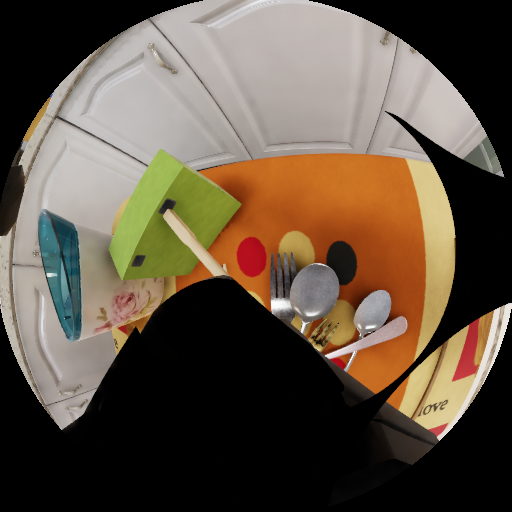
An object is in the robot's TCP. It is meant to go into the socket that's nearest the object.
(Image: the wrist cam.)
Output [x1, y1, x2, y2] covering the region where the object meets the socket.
[110, 160, 210, 260]
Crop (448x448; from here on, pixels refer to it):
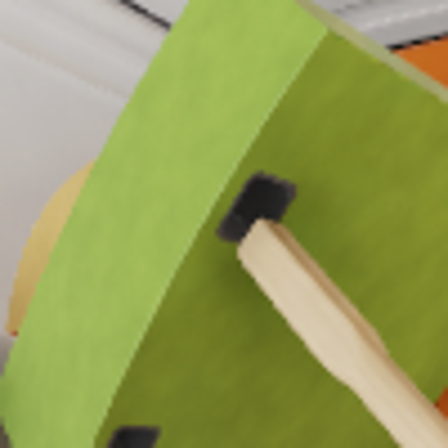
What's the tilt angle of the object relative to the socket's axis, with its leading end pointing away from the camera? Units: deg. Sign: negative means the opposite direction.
0
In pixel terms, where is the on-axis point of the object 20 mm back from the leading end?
[325, 319]
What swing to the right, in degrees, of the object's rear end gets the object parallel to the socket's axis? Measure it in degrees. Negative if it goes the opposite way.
0
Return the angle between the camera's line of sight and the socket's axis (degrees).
44 deg
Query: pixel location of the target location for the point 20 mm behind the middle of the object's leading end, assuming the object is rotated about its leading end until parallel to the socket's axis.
[324, 319]
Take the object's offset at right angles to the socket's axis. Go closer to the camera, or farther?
Closer.
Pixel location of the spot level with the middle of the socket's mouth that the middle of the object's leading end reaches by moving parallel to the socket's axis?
[250, 228]
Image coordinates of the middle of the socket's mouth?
[257, 211]
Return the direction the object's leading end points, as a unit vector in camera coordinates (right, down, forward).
[-0.70, -0.66, 0.26]
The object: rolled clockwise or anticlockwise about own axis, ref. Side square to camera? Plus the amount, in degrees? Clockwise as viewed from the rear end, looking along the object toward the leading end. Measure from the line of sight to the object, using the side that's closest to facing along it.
Unclear from this view: probably between 5 deg anticlockwise and 36 deg anticlockwise. I'd look again from closer, or from another side.
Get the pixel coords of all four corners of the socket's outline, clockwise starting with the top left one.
[254, 174], [295, 189], [260, 245], [218, 233]
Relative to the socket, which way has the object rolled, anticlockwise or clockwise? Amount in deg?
Can't tell exactly from this view: probably between 13 deg clockwise and 18 deg anticlockwise. A closer look or another angle would help.
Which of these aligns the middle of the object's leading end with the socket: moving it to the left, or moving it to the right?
Right
